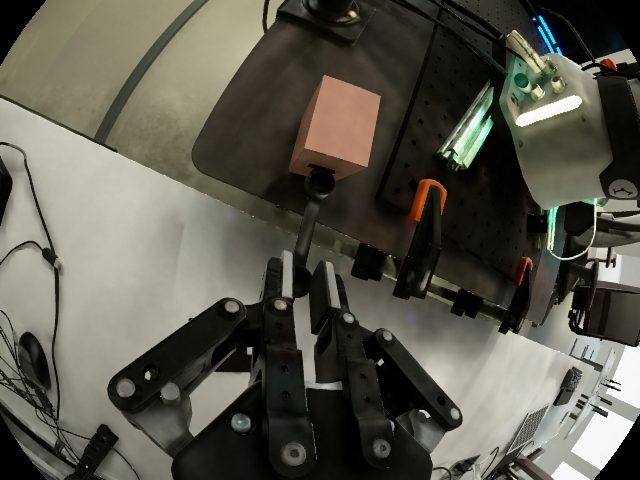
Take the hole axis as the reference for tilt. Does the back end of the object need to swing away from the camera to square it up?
Yes
